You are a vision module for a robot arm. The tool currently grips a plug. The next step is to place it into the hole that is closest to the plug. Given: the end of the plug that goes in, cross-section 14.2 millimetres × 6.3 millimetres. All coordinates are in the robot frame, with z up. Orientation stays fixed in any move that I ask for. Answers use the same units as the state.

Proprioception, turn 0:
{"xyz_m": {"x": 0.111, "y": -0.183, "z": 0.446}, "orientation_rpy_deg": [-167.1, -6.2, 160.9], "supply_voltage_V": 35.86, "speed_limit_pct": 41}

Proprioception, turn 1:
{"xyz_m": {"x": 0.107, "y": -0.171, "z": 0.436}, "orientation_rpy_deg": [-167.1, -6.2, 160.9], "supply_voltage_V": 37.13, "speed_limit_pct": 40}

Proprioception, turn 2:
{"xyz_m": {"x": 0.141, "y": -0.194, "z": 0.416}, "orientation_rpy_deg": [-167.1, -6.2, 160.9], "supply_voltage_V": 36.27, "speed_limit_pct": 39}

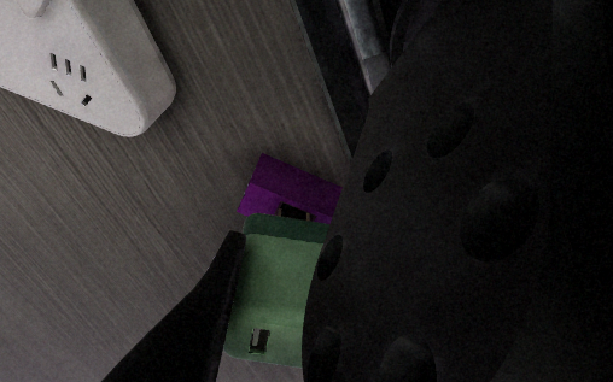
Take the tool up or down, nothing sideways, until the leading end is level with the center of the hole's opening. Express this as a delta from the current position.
{"x": 0.000, "y": 0.000, "z": -0.007}
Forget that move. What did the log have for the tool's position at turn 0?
{"x": 0.111, "y": -0.183, "z": 0.446}
